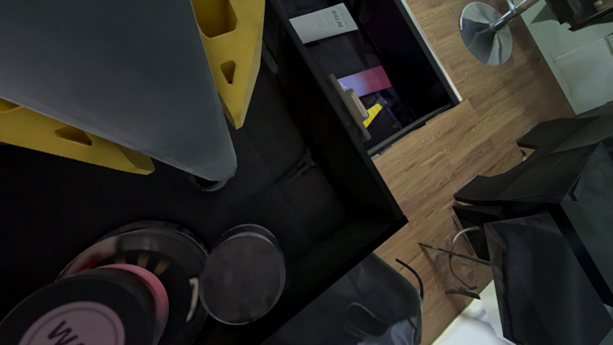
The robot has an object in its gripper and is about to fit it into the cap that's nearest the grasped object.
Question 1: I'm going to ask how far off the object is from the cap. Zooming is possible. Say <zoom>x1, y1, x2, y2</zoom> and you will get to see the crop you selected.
<zoom>160, 110, 290, 240</zoom>
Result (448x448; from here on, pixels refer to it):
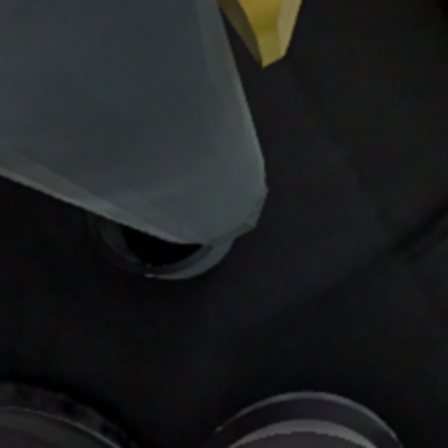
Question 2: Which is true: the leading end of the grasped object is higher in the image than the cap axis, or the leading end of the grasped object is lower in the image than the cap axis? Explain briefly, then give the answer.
Leading end at (211, 193), cap at (157, 209)
Gap along the axis ≈ 7.5 mm
Pushed straight in, it lands at (217, 199)
Its miss has a component of 12.1 px toward the top of the picture
Scale that way ≈ 4.94 px/mm
Offset = 12.1 / 4.94 = 2.4 mm
Answer: Higher
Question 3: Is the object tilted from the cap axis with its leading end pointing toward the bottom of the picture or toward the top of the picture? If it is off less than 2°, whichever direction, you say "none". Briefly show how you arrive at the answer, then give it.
Leading end at (211, 193)
50 mm back along its center line: (141, 124)
If it were straight, that would be at (146, 128)
The difference has a component of 3.7 px toward the top of the picture
At about 7.89 px/mm, that's 3.7 / 7.89 = 0.5 mm
Its rear end leans asin(0.5 / 50) = 1° that way, so its leading end points toward the bottom of the picture
Answer: none
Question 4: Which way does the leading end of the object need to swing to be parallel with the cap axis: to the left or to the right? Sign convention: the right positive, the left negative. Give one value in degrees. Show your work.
Leading end at (211, 193)
50 mm back along its center line: (141, 124)
If it were straight, that would be at (146, 128)
The difference has a component of 5.5 px to the left
At about 8.87 px/mm, that's 5.5 / 8.87 = 0.6 mm
Its rear end leans asin(0.6 / 50) = 1° that way, so its leading end points to the right
Answer: -1
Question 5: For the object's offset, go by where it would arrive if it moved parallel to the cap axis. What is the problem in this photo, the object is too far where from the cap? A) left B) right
B
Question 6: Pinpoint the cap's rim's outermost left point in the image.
(95, 207)
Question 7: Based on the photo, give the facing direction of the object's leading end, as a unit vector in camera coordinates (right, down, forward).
[-0.23, 0.14, 0.96]
